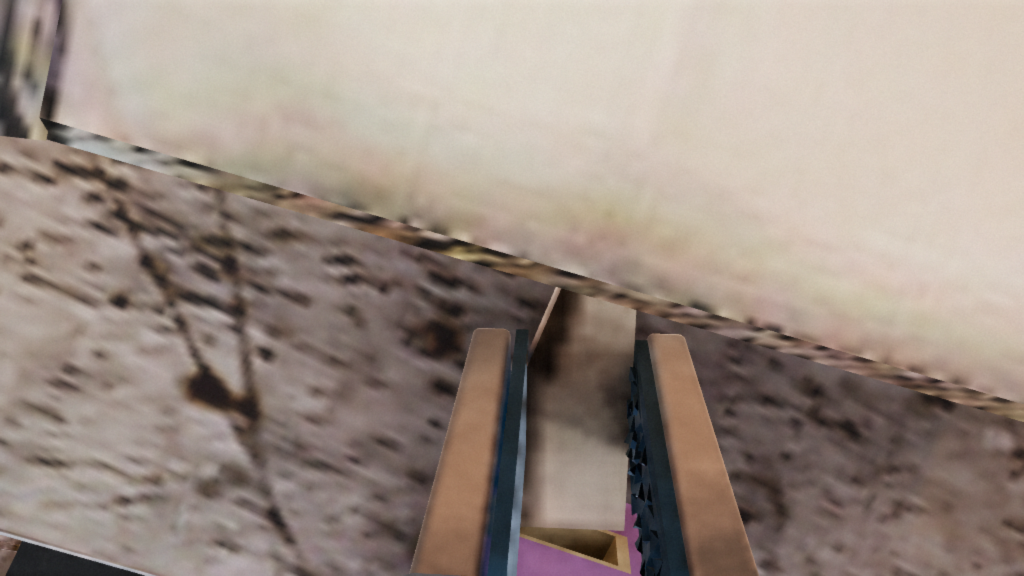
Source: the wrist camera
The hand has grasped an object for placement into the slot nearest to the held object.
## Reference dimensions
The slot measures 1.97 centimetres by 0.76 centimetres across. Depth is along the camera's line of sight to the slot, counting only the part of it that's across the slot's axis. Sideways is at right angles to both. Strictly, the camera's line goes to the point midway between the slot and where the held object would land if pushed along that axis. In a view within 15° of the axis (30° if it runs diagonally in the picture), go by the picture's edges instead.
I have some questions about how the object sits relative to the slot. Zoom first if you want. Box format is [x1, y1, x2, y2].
[440, 156, 860, 576]
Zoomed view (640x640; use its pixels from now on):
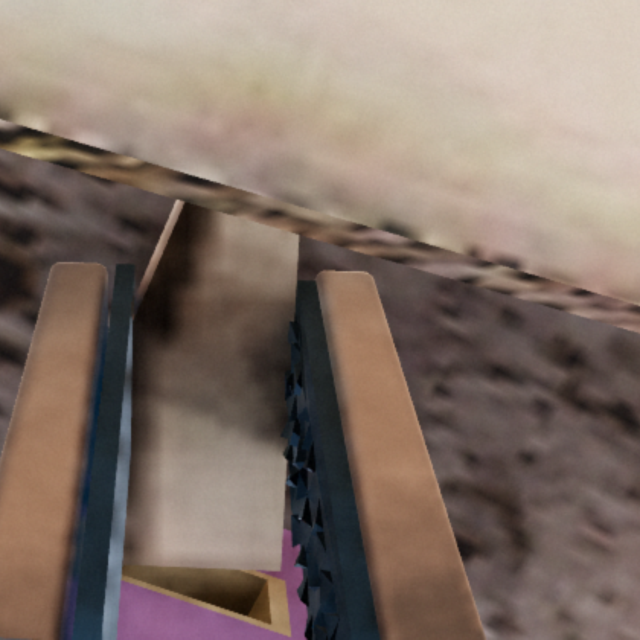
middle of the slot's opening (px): (191, 575)
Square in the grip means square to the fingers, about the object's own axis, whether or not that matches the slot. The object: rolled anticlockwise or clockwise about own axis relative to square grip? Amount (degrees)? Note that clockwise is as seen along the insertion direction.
anticlockwise, 1°
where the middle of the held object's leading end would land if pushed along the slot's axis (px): (189, 574)
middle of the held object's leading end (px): (201, 552)
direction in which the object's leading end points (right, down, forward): [0.00, 0.93, 0.37]
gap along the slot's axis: 3.5 mm
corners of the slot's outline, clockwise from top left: (114, 527), (267, 579), (271, 624), (111, 571)
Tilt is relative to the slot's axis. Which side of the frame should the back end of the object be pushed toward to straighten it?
Right
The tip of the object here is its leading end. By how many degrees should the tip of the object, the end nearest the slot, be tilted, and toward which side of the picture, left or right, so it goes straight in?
20° to the left
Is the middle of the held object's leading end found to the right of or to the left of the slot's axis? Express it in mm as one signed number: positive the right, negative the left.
-0.3
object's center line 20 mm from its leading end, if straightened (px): (270, 417)
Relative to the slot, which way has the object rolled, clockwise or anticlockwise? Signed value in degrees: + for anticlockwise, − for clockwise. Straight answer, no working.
0
